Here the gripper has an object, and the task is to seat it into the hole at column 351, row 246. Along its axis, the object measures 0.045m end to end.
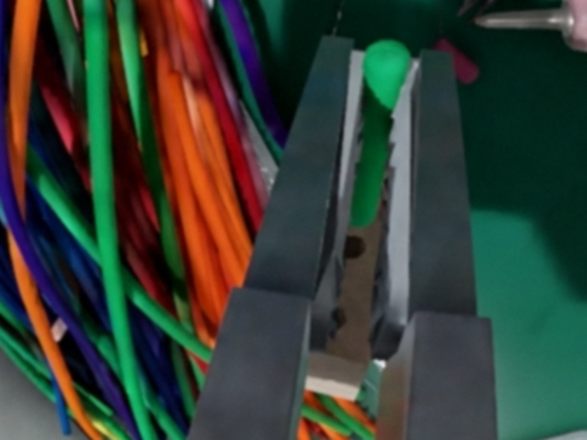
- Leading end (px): (358, 217)
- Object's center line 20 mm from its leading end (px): (369, 159)
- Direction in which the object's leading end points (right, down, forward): [-0.07, 0.55, 0.83]
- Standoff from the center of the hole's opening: 27 mm
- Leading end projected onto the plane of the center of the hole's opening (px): (346, 278)
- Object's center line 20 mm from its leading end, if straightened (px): (372, 151)
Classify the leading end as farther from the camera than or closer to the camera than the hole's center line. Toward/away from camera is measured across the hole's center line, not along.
Closer
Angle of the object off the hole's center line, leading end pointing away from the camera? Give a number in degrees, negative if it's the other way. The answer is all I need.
5
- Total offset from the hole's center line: 9 mm
